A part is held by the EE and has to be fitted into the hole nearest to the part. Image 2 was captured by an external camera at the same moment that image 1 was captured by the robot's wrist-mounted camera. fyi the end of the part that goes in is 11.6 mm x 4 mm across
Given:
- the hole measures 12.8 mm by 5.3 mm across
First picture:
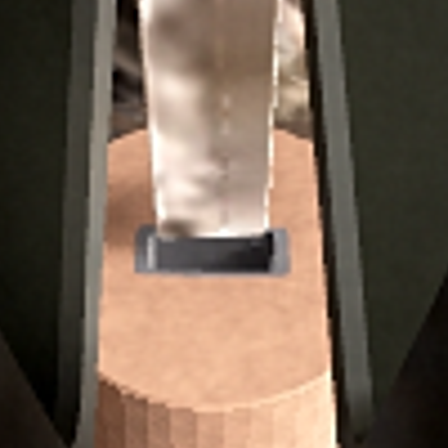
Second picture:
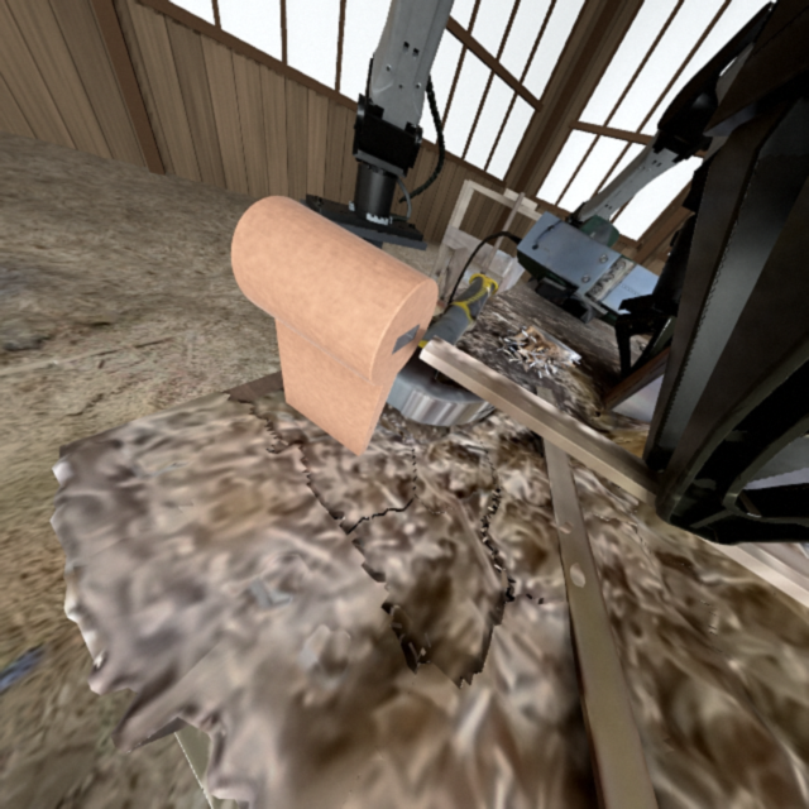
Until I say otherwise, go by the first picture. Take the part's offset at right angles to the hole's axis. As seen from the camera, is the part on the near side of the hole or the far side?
near

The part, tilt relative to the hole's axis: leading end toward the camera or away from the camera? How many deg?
toward, 0.3°

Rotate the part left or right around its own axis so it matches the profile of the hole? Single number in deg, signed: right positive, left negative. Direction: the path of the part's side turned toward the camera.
-1.4

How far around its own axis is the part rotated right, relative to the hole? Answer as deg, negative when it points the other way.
1.4
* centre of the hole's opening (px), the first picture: [212, 251]
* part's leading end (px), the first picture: [211, 225]
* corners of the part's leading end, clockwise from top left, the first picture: [157, 210], [265, 208], [267, 239], [156, 241]
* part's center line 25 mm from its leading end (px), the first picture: [208, 52]
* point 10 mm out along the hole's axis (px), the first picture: [213, 193]
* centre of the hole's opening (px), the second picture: [406, 338]
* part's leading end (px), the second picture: [426, 345]
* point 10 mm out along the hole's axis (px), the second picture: [431, 354]
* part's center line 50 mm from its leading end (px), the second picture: [569, 433]
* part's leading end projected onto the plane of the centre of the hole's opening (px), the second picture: [408, 334]
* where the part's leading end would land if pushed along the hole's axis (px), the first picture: [210, 264]
